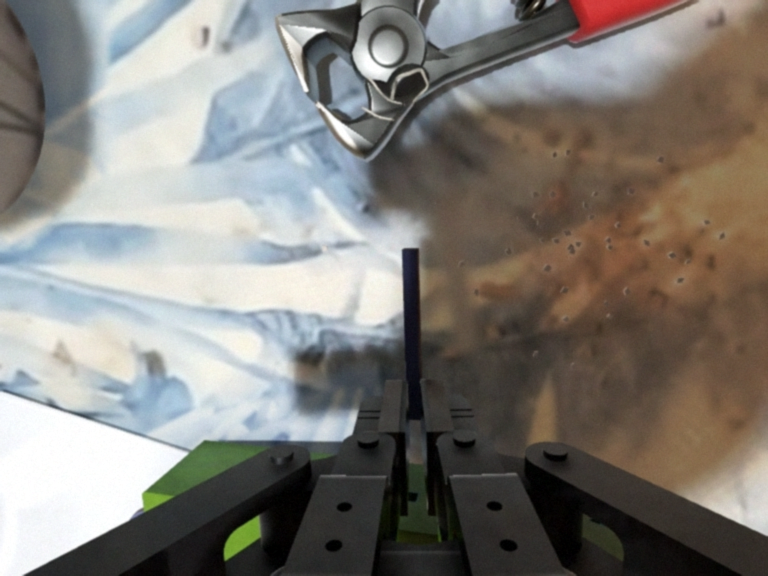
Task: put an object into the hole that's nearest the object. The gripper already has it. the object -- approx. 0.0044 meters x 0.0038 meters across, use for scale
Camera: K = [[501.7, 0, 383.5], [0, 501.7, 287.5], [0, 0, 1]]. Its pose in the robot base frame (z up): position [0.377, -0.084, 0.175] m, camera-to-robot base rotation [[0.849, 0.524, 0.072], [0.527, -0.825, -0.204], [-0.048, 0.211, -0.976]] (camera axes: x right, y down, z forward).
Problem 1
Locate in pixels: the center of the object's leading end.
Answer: x=414, y=417
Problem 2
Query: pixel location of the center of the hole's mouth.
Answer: x=409, y=496
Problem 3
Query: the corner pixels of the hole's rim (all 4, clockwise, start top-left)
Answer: x=402, y=491, x=418, y=493, x=415, y=502, x=399, y=499
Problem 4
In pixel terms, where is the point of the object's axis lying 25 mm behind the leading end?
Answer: x=412, y=339
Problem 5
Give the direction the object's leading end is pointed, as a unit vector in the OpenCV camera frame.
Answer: [0.04, 0.98, 0.20]
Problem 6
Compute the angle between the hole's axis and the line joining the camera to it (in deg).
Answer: 55°
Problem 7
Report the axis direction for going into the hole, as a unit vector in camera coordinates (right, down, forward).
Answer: [0.03, 0.98, 0.21]
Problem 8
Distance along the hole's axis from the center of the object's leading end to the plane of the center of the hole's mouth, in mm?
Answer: 25.3 mm
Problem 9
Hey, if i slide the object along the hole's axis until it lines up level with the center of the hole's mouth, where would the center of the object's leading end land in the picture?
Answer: x=415, y=491
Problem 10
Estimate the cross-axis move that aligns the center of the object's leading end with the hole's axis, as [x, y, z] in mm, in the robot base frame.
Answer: [-1.8, -1.2, 2.6]
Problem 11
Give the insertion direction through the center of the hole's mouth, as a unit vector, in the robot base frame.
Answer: [0.55, -0.84, 0.00]
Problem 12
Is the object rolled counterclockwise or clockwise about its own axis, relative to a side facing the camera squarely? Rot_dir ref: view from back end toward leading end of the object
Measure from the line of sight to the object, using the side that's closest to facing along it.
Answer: Clockwise
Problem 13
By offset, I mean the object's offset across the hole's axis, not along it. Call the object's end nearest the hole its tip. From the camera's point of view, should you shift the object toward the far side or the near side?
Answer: The near side
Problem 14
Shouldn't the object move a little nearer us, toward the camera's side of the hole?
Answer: Yes
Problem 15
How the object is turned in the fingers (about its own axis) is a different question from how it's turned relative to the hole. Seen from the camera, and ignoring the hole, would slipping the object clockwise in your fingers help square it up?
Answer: No
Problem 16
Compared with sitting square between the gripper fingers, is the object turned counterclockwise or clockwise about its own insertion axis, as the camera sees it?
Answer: Clockwise
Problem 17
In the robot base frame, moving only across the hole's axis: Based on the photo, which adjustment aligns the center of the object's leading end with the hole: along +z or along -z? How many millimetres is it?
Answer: +z, 2.6 mm
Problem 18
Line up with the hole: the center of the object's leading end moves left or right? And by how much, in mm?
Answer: Left, 2.1 mm
